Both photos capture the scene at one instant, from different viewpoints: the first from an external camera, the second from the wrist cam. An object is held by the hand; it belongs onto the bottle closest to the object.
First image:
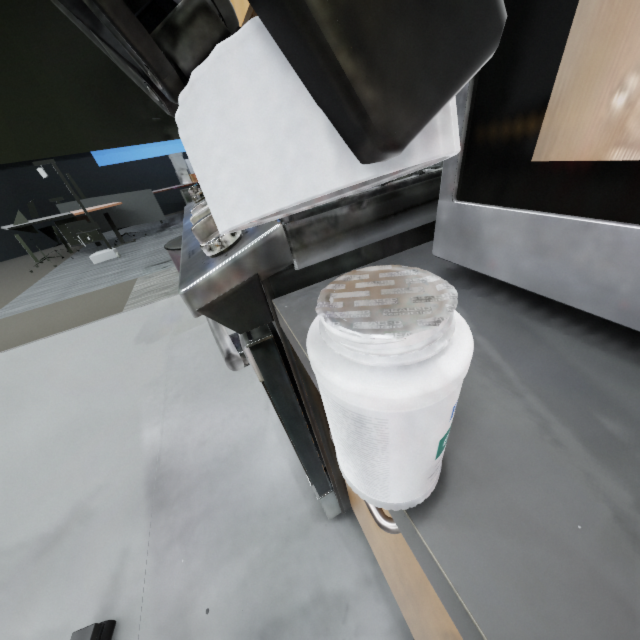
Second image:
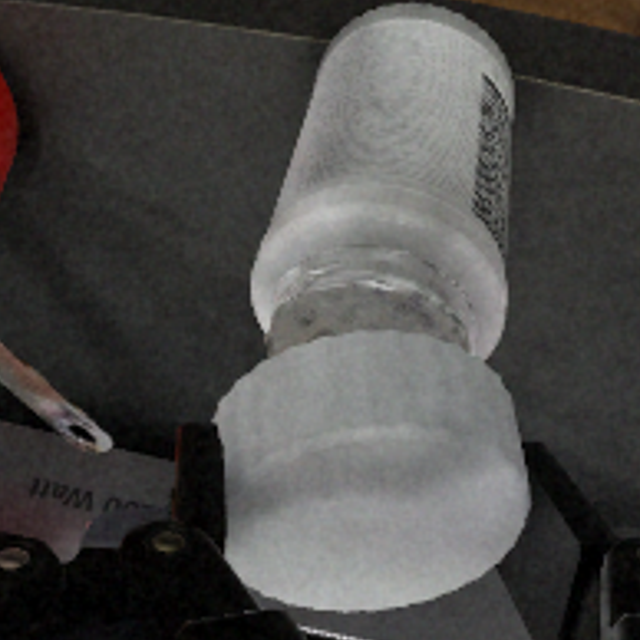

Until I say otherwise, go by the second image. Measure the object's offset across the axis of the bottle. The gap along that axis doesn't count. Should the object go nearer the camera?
No
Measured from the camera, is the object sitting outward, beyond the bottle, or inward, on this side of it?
Inward
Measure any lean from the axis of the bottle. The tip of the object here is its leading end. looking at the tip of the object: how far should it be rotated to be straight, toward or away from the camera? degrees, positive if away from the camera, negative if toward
-2.2°
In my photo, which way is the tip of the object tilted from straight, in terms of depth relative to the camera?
Away from the camera
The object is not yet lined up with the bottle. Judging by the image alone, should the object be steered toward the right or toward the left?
Toward the left
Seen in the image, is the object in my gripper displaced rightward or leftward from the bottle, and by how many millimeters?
Rightward, 2 mm
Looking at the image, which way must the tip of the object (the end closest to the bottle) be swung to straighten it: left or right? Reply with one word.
right
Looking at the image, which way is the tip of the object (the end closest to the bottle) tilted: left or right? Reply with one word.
left
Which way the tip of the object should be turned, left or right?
It should be turned to the right.
